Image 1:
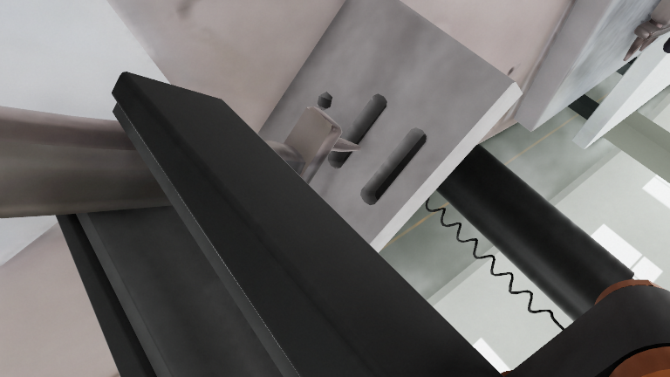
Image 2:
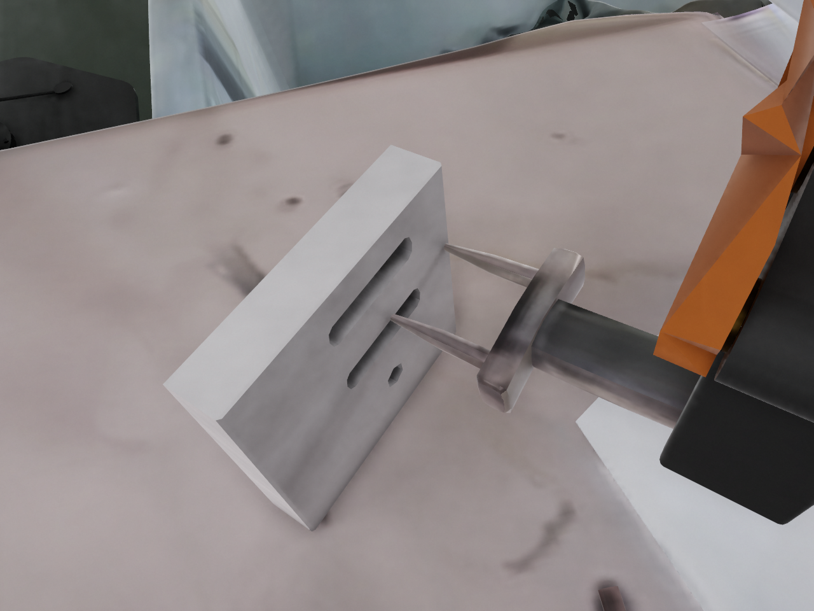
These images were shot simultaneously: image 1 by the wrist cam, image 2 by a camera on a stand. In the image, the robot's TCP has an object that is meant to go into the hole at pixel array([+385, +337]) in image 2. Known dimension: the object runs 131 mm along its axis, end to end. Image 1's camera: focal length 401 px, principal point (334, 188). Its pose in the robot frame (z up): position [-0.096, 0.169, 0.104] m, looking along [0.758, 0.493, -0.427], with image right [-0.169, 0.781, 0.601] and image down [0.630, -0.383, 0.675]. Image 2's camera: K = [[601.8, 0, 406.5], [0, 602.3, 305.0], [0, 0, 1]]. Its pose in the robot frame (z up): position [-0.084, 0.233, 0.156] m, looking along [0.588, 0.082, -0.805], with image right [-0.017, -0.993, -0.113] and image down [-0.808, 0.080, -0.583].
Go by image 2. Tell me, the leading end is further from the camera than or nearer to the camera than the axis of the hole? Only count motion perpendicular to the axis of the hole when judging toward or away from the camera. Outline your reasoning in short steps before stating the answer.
Image 2: leading end at (419, 280), hole at (385, 337)
Image 1: leading end at (338, 175), hole at (356, 132)
Let g be the gap along the axis, d the offset away from image 2's camera, and s the offset downward in image 2
s ≈ -15.8 mm
In image 2 it looks 1.0 mm out along the axis: 0.91 g + 0.41 d + 0.02 s = 1.0
In image 1 it looks 1.3 mm out along the axis: 0.52 g + 0.85 d + 0.08 s = 1.3
Solving: g = 0.1 mm, d = 2.9 mm
So: Further
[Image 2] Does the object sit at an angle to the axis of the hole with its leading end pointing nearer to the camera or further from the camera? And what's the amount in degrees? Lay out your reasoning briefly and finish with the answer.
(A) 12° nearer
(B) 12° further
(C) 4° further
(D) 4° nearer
If it were straight, the object would be seen about 66° from end-on
It's seen about 62° from end-on
Its back end leans 66 - 62 = 4° nearer to the camera, so its leading end points further from the camera
So: C
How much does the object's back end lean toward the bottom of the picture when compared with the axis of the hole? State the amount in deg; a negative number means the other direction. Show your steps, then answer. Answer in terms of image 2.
Leading end at (419, 280)
50 mm back along its center line: (621, 359)
If it were straight, that would be at (618, 371)
The difference has a component of 10.8 px toward the top of the picture
At about 4.84 px/mm, that's 10.8 / 4.84 = 2.2 mm
Its back end leans asin(2.2 / 50) = 3° that way, so its leading end points toward the bottom of the picture
So: -3
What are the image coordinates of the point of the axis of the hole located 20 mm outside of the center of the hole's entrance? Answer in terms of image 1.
(323, 121)
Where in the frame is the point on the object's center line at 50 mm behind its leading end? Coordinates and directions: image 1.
(239, 172)
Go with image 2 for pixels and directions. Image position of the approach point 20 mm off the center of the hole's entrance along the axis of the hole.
(457, 374)
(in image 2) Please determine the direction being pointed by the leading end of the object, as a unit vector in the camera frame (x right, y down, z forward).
[-0.81, -0.34, 0.47]
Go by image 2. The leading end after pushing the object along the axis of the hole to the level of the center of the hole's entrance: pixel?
(418, 279)
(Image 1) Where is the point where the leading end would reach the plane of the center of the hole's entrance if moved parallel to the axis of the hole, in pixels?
(339, 175)
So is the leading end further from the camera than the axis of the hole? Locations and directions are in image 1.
Yes
